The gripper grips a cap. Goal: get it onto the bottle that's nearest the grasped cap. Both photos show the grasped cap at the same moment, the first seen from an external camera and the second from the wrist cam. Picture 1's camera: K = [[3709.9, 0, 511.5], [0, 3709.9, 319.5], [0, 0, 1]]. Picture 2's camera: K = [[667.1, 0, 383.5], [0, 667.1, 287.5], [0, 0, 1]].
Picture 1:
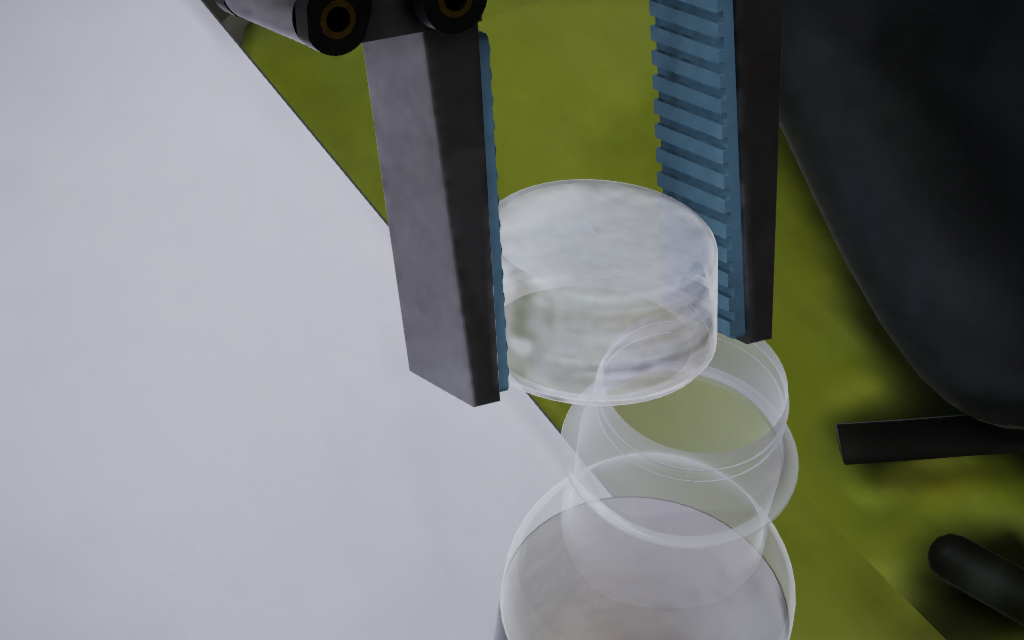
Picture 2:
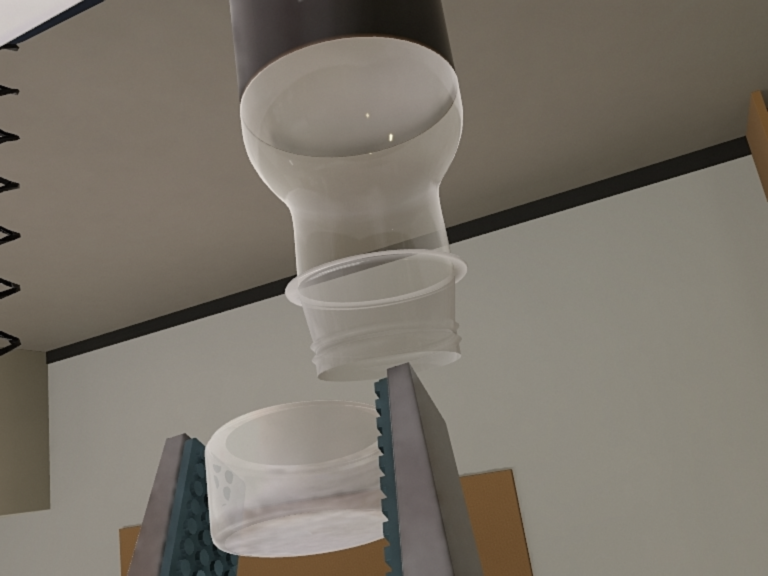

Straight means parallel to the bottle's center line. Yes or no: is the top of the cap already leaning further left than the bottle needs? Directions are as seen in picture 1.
yes

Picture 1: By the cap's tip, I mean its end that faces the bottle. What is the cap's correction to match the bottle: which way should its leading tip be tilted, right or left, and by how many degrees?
Left, 6 degrees

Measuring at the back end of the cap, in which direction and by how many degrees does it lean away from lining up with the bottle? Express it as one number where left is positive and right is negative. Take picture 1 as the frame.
+6°

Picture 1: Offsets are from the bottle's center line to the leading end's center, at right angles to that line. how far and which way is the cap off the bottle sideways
18.9 mm left

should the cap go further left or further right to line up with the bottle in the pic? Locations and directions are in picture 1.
further right

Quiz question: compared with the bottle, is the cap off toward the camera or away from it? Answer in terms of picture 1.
Toward it

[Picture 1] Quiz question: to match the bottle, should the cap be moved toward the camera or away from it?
Away from it

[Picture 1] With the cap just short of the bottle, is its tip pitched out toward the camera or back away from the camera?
Out toward the camera

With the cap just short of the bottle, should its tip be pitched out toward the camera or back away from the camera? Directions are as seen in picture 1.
Back away from the camera

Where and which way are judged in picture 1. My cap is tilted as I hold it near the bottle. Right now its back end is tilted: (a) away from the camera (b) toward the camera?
a
